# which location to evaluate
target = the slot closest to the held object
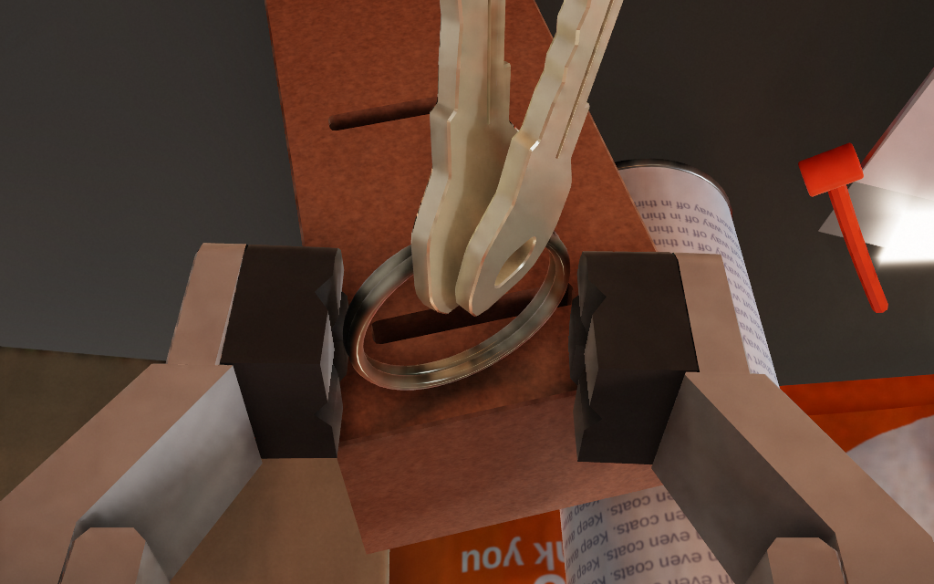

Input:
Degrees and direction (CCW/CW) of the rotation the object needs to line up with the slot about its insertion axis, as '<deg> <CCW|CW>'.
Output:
12 CW

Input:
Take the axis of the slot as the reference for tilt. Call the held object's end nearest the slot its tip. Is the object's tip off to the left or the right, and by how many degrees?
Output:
The left, 6°

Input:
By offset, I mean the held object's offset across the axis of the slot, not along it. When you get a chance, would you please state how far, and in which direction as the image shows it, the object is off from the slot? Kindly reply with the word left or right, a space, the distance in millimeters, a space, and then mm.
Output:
left 3.2 mm

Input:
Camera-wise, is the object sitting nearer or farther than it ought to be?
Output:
nearer

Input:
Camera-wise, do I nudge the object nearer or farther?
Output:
farther

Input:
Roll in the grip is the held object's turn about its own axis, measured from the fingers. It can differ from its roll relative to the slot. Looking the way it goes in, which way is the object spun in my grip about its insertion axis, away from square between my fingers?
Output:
Counterclockwise
